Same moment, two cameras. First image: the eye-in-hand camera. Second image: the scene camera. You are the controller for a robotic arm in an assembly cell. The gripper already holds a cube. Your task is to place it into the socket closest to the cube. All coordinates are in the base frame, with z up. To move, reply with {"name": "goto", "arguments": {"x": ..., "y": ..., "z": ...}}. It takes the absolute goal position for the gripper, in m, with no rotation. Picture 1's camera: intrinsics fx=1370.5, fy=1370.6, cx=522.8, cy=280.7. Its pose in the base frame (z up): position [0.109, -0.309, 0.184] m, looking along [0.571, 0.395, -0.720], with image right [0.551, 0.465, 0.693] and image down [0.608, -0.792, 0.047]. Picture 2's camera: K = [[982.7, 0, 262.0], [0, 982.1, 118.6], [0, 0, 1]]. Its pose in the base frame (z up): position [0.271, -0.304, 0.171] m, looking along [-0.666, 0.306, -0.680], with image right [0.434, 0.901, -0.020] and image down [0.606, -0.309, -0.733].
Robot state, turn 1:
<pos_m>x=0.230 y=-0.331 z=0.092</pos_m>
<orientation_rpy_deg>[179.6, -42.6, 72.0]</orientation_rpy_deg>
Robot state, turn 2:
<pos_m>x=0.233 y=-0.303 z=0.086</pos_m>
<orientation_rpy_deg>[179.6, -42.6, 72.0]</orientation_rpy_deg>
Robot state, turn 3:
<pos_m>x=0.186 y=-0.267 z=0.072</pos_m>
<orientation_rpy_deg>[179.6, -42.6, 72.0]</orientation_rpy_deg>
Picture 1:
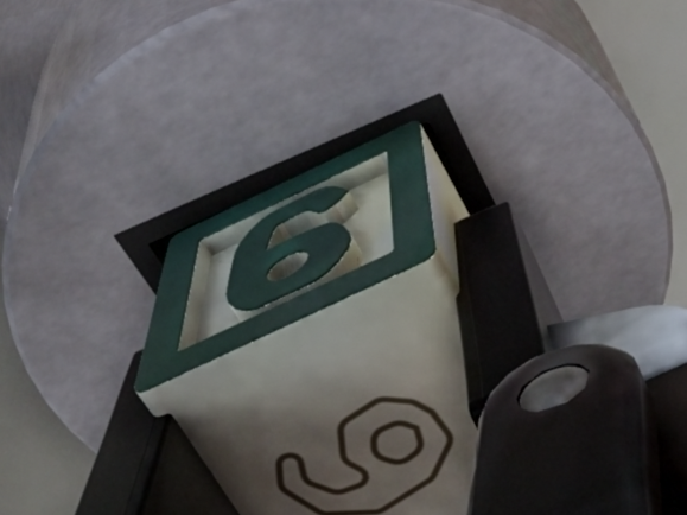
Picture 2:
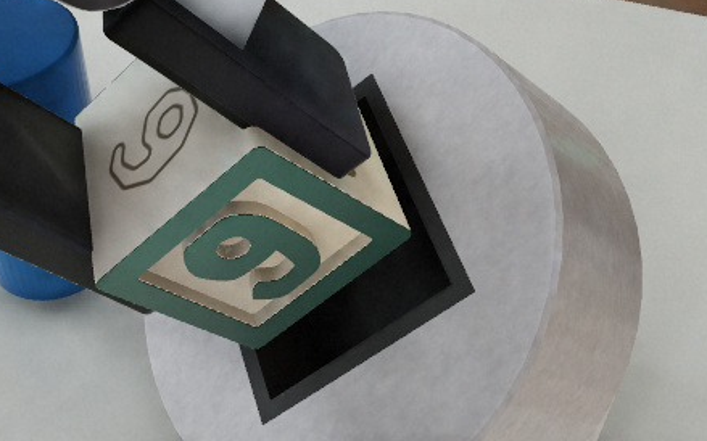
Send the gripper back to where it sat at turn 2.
{"name": "goto", "arguments": {"x": 0.233, "y": -0.303, "z": 0.086}}
